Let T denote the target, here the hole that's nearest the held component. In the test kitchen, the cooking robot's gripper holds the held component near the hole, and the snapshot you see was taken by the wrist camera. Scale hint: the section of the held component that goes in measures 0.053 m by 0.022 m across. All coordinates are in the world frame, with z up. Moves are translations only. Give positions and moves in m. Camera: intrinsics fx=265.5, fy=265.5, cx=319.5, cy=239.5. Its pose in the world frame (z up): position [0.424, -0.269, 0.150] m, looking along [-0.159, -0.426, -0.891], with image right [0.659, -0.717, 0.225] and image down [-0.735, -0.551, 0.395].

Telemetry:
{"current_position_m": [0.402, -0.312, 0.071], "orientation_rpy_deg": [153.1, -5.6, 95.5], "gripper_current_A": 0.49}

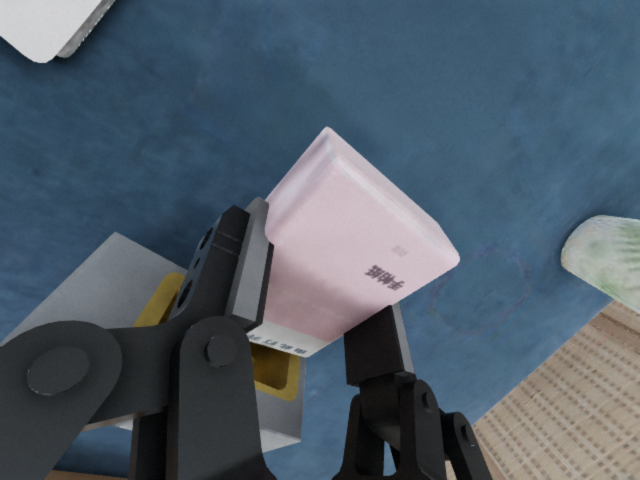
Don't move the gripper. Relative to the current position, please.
[0.000, 0.000, 0.000]
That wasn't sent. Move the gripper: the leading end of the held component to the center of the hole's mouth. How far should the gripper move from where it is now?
[-0.008, 0.004, 0.004]
